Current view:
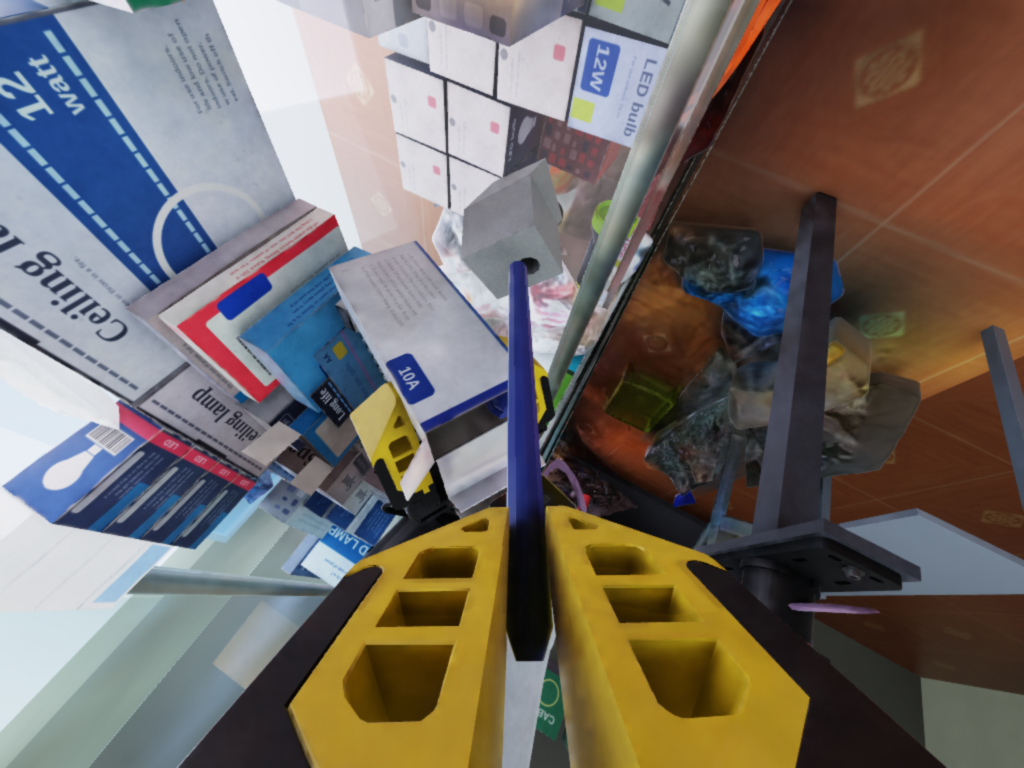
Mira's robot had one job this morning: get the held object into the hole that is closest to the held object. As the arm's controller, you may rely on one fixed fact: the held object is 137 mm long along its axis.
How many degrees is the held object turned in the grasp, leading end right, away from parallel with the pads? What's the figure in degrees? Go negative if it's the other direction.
0

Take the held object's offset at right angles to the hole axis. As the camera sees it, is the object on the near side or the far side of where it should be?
the near side

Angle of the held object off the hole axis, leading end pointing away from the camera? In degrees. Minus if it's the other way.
9

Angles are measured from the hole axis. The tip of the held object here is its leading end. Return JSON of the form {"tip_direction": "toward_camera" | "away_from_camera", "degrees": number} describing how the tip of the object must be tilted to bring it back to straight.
{"tip_direction": "toward_camera", "degrees": 9}

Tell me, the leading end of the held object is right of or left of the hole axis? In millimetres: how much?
4.8 mm left

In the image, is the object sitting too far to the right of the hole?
No

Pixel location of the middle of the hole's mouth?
(528, 266)

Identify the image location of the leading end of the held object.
(517, 268)

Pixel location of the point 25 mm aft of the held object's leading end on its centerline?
(519, 307)

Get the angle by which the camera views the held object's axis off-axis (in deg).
36

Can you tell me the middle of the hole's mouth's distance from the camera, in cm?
18.3 cm

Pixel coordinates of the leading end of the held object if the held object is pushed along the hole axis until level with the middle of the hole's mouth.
(517, 249)
